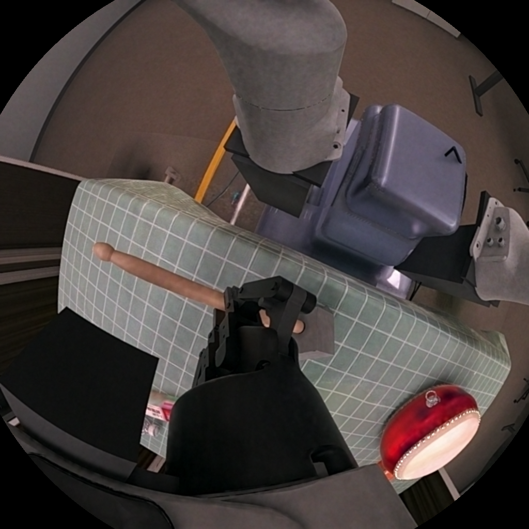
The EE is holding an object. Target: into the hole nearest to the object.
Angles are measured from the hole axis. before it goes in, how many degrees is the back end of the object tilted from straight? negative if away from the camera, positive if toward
+2°
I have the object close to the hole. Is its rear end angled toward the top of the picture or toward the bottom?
Bottom
